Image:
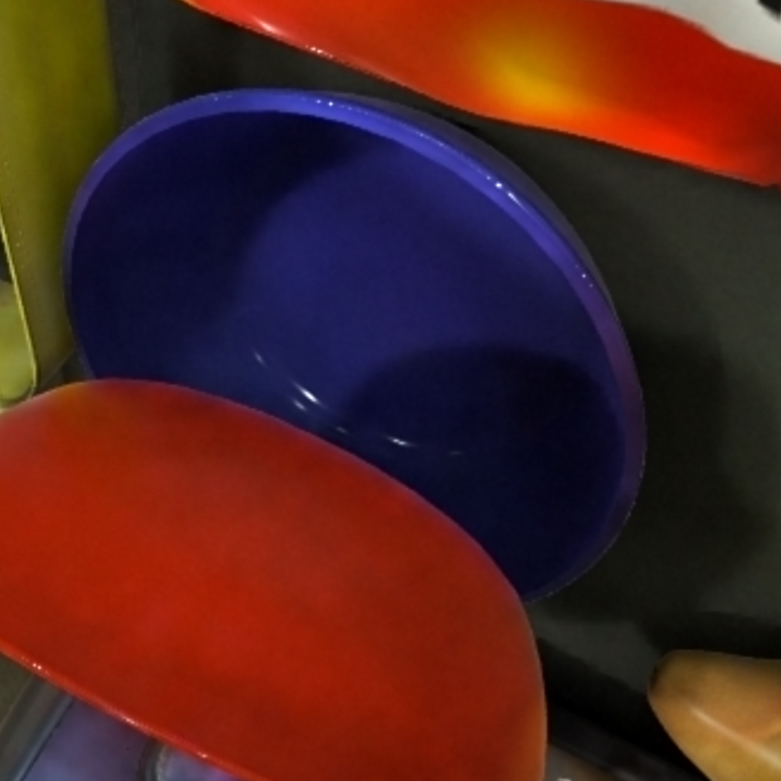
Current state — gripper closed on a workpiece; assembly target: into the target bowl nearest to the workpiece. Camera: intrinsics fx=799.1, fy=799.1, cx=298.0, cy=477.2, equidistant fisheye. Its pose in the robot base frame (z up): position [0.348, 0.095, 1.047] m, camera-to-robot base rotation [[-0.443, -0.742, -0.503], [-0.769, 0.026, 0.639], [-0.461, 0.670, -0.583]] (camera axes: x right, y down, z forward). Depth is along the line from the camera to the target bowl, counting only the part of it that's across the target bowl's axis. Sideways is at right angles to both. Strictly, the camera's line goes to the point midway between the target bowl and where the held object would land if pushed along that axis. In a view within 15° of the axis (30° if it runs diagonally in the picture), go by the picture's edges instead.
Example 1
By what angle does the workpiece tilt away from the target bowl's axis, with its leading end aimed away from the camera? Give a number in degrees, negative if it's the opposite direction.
-19
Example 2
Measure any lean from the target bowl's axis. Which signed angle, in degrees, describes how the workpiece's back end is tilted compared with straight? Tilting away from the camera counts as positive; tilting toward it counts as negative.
+19°
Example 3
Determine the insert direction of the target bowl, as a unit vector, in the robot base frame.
[0.00, 0.00, -1.00]
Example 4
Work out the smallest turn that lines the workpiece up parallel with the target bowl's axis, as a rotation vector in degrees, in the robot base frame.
[10, 18, 0]
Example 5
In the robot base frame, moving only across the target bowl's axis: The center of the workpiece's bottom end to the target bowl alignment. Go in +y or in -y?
+y
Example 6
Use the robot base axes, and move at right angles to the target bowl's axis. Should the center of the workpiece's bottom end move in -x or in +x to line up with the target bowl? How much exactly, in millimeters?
+x, 7 mm
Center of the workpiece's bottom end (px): (294, 502)
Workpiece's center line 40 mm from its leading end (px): (204, 683)
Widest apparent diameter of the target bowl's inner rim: 613 px
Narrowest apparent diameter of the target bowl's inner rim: 422 px
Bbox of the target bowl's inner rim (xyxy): [73, 110, 624, 607]
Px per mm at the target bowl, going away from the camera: 3.0
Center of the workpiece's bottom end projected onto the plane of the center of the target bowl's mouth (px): (343, 429)
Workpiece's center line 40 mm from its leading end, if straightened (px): (188, 659)
